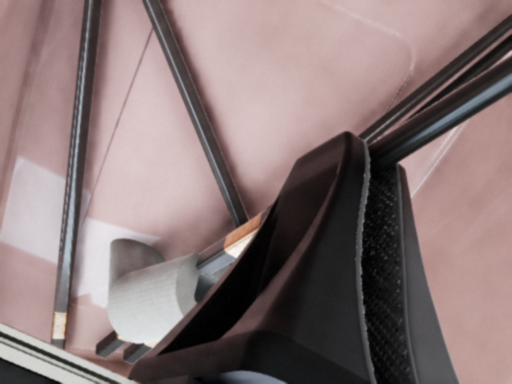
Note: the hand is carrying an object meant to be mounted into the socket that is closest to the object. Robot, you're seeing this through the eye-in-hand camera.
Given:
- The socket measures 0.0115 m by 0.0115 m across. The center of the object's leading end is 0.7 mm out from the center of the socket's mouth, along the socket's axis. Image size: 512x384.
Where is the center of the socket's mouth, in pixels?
[209, 291]

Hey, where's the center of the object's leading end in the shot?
[204, 264]

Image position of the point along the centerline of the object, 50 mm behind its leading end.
[295, 208]

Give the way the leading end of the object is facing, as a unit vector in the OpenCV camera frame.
[-0.59, 0.42, 0.69]

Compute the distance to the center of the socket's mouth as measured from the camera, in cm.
20.0 cm

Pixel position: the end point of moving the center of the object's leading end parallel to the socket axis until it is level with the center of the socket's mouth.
[203, 265]

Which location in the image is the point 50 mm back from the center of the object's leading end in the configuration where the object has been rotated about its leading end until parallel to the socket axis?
[310, 235]

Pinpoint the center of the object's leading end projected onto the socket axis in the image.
[210, 291]

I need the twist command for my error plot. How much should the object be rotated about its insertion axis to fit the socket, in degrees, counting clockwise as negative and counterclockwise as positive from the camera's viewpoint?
6°

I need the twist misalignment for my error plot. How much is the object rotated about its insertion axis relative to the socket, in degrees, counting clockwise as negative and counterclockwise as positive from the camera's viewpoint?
-6°

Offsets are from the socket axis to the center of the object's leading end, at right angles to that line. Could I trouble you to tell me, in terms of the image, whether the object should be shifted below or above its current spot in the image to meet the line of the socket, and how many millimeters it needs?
Below, 9.4 mm

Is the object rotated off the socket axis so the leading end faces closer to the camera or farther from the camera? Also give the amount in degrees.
Farther, 2°

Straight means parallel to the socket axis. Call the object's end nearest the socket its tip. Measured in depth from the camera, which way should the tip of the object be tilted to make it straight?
Toward the camera

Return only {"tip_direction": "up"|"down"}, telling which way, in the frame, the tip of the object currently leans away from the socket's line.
{"tip_direction": "down"}

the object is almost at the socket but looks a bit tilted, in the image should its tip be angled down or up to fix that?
its tip should be angled up.

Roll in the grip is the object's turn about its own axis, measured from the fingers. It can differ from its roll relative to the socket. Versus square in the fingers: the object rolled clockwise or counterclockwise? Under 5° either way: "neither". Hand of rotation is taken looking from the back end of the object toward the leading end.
neither

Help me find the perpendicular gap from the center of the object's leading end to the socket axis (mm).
9.4 mm
